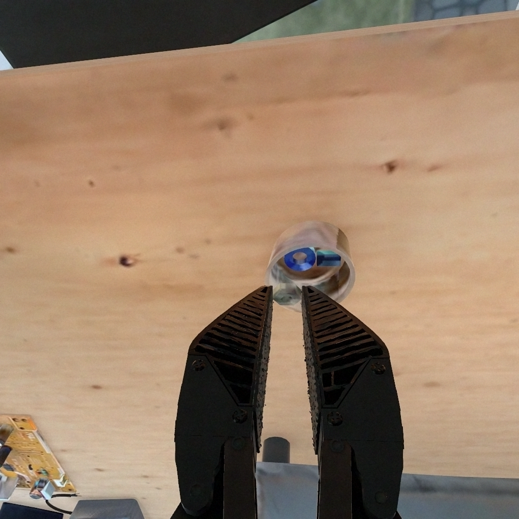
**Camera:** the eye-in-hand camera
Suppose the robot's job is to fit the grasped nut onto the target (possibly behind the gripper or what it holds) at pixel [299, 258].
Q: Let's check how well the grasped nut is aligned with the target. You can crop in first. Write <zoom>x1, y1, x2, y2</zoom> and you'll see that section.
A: <zoom>230, 220, 330, 320</zoom>
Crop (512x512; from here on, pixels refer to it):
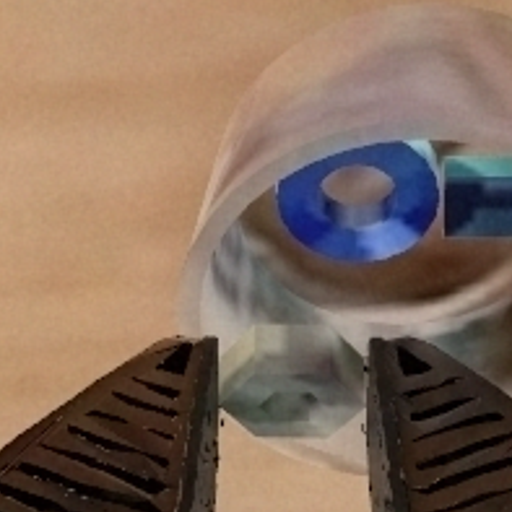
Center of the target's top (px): (358, 198)
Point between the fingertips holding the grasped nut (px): (292, 365)
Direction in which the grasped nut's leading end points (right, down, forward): [0.04, -0.81, 0.58]
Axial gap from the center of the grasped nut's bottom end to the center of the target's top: 23.0 mm
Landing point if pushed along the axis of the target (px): (295, 204)
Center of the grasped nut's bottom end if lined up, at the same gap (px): (361, 352)
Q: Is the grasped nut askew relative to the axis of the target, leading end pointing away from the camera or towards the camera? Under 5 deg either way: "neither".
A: Towards
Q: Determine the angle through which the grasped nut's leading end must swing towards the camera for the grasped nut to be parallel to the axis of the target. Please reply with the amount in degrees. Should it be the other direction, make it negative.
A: -18
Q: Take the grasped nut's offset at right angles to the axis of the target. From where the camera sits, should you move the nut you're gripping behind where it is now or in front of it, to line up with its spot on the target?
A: In front
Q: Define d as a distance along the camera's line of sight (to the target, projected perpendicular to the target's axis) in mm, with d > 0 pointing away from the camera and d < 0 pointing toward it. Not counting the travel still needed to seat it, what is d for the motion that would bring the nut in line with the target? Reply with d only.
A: -0.7
